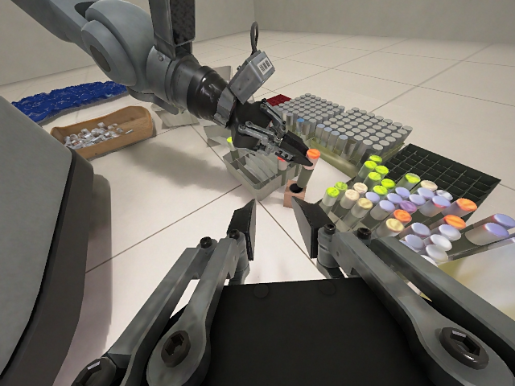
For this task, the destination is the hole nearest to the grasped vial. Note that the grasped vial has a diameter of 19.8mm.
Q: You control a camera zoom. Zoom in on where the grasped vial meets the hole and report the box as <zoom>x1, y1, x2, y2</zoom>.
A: <zoom>250, 130, 350, 230</zoom>
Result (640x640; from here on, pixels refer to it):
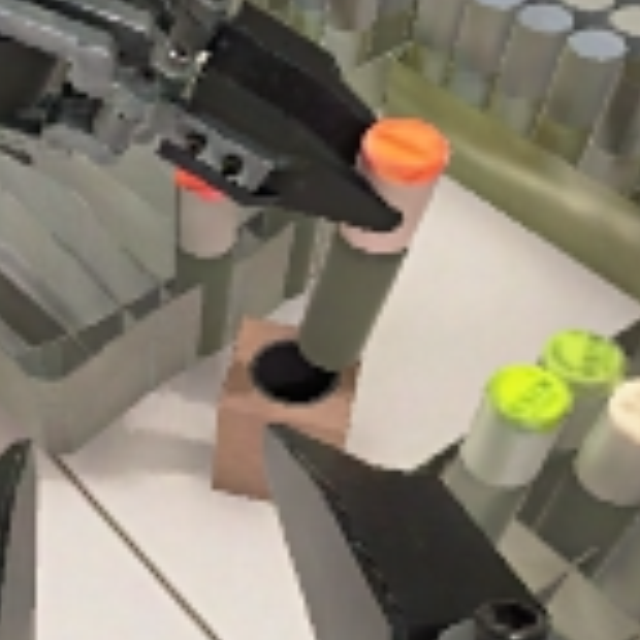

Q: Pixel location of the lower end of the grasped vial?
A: (328,346)

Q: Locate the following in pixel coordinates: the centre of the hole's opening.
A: (294,371)

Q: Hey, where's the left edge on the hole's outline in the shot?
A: (254,365)

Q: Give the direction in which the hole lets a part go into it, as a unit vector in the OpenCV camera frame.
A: [0.09, 0.61, 0.79]

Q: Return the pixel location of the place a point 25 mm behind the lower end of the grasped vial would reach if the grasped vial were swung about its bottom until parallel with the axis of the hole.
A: (340,287)

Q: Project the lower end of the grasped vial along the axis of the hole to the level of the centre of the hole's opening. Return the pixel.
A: (327,351)

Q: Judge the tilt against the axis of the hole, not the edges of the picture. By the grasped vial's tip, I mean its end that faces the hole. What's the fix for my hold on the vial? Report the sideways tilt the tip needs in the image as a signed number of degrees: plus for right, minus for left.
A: 6°

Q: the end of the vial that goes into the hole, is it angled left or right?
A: left

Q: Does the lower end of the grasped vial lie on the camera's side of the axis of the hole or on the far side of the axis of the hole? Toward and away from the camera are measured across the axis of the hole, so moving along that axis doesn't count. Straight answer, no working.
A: far side

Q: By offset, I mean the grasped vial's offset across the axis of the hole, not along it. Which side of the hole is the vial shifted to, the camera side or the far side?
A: The far side, 9.8 mm.
